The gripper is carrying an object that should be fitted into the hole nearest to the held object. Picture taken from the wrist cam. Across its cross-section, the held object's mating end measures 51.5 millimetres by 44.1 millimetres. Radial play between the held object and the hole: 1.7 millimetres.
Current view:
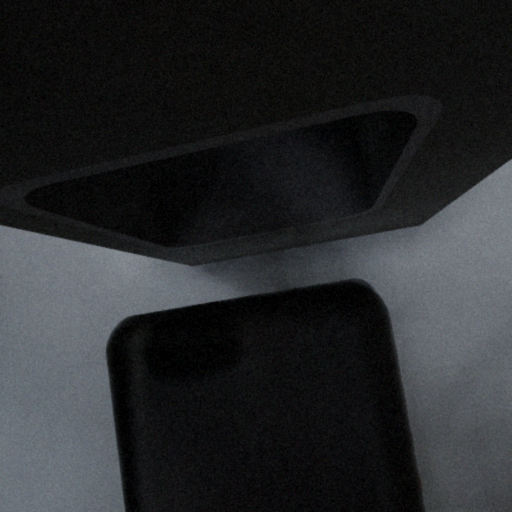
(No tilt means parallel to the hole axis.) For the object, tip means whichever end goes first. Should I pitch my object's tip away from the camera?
Yes.
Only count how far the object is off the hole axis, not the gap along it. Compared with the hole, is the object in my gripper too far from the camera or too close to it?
It's too far from the camera.
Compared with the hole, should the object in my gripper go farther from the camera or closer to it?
It should go closer to the camera.
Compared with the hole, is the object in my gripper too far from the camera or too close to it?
It's too far from the camera.
